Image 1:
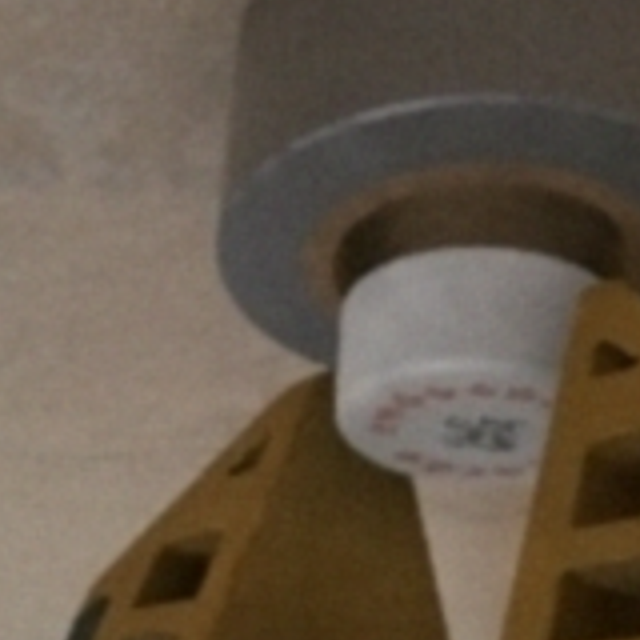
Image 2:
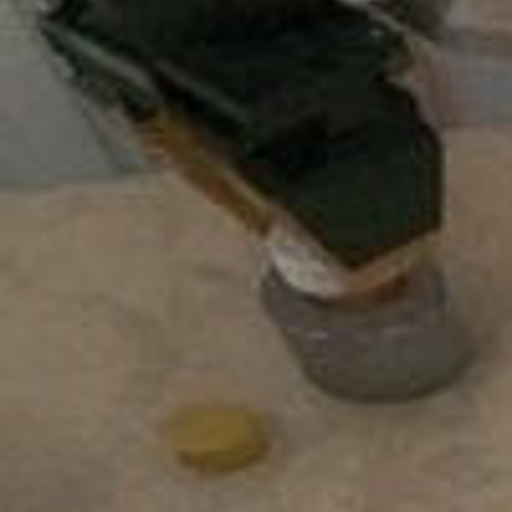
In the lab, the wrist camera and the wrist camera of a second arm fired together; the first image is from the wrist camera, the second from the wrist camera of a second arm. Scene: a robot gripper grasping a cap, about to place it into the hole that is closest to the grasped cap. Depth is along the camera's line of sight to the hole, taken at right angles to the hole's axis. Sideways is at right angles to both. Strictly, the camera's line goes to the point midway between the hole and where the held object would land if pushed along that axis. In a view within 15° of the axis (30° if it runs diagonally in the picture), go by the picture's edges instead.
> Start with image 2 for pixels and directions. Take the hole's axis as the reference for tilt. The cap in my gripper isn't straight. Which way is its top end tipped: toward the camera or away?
Toward the camera.
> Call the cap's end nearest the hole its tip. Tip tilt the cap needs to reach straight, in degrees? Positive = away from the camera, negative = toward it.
-4.3°
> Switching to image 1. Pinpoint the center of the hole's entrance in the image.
(482,271)
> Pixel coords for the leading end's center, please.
(484,323)
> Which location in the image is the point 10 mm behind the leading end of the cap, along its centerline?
(481,408)
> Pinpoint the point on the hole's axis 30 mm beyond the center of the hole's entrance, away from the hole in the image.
(495,522)
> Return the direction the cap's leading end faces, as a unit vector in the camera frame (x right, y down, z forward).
[0.00, -0.85, 0.52]
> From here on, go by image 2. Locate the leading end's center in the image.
(331,267)
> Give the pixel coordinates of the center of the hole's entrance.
(354,286)
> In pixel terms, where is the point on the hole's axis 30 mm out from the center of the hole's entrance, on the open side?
(316,214)
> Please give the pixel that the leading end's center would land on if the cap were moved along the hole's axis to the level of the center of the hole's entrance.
(342,287)
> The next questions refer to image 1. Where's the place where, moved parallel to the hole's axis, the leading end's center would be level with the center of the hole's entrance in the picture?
(481,254)
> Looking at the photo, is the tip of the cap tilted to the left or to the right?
To the right.
